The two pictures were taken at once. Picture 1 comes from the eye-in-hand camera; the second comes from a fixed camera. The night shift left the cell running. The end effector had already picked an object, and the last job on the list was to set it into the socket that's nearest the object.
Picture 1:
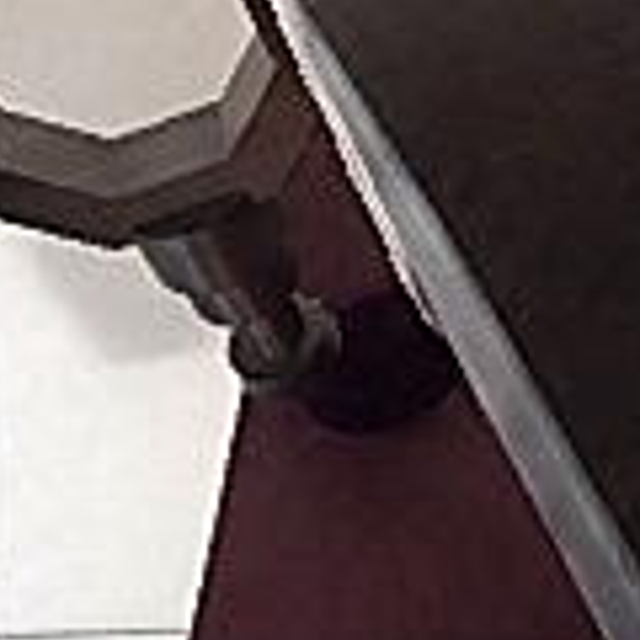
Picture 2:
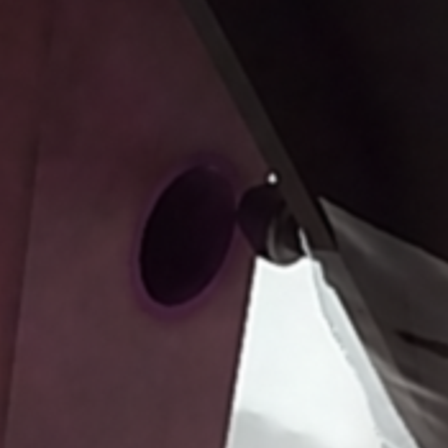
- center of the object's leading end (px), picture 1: (305, 381)
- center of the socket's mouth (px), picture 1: (383, 360)
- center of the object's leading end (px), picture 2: (248, 206)
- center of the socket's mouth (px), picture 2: (188, 236)
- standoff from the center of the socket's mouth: 2.0 mm
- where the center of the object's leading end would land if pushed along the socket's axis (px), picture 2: (226, 197)
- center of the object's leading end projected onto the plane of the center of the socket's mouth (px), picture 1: (318, 401)
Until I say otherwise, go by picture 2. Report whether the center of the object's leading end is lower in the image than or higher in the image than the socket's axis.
higher
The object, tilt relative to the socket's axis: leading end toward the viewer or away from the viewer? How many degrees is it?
1° away
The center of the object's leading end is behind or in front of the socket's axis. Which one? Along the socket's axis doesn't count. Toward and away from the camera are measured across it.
behind
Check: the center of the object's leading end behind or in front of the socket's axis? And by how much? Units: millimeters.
2.5 mm behind
